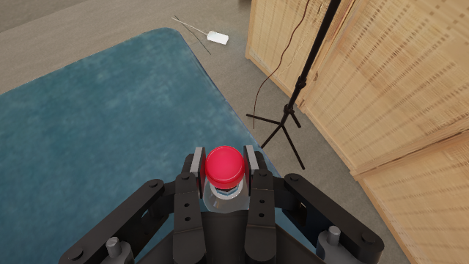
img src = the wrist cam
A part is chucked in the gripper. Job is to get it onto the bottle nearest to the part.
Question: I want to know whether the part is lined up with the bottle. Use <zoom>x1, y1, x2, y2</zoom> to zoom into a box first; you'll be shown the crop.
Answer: <zoom>170, 110, 270, 210</zoom>
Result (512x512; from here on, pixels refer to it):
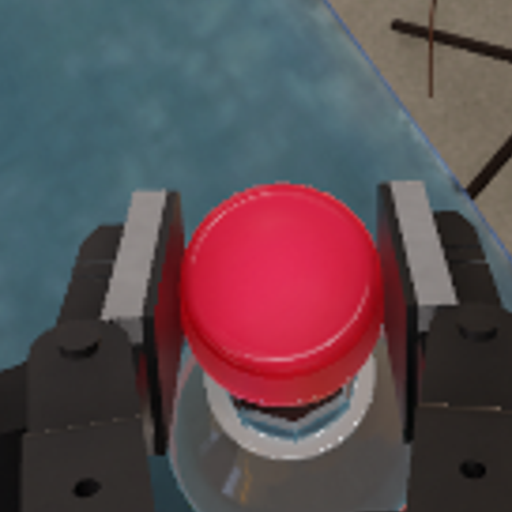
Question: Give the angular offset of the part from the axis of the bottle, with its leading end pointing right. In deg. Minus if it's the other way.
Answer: -1
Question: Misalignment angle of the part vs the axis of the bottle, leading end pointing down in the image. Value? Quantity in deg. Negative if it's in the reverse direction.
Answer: 2
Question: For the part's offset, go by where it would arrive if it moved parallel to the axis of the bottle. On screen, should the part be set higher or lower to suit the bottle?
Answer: lower
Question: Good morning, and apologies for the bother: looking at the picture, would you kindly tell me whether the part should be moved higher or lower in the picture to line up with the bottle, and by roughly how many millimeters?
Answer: Lower, by 3.7 mm
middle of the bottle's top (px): [286, 352]
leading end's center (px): [283, 305]
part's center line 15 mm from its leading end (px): [281, 278]
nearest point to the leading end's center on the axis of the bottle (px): [282, 328]
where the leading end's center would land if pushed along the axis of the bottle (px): [287, 331]
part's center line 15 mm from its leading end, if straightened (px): [279, 281]
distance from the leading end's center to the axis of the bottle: 3.7 mm
